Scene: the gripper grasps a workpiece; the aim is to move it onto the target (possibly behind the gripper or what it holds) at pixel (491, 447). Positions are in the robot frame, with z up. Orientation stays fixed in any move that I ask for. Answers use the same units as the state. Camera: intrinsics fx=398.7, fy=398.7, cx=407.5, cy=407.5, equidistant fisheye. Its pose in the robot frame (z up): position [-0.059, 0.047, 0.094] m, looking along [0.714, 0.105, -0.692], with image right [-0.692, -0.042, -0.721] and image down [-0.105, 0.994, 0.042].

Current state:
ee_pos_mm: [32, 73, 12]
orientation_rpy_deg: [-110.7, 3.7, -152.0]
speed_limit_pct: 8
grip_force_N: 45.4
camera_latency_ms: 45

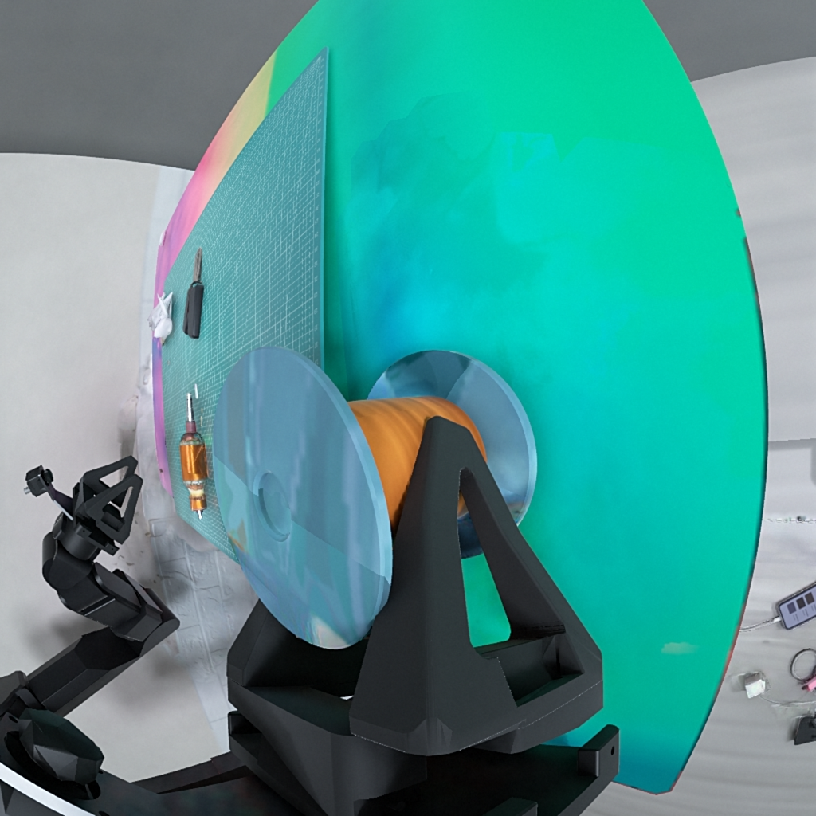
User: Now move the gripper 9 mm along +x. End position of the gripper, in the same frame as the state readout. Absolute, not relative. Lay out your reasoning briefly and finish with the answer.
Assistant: Now at [32, 73, 12]
Move by [9, 0, 0]
x: 32 + 9 = 41
y: 73 + 0 = 73
z: 12 + 0 = 12
Final answer: [41, 73, 12]
